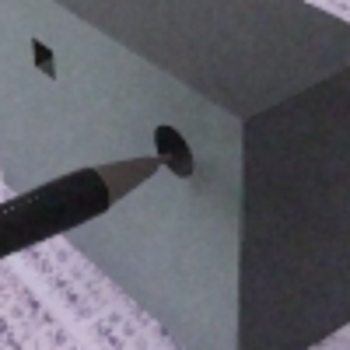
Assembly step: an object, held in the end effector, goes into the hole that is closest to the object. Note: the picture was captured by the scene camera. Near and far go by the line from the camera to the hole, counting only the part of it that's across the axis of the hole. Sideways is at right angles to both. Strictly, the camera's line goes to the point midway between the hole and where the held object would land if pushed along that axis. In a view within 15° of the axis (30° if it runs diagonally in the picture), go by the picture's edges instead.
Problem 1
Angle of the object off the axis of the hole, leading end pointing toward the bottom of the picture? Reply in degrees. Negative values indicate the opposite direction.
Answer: 3
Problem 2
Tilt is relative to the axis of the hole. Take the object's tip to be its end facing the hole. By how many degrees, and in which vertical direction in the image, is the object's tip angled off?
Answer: 3° down
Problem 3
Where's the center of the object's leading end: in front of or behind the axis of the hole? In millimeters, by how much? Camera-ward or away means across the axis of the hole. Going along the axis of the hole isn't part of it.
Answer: 0 mm
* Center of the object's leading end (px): [170, 155]
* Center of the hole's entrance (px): [173, 151]
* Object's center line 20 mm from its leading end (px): [73, 199]
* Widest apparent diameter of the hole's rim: 59 px
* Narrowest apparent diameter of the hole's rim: 30 px
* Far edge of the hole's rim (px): [160, 158]
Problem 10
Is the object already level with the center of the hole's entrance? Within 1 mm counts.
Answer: Yes
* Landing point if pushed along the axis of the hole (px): [174, 153]
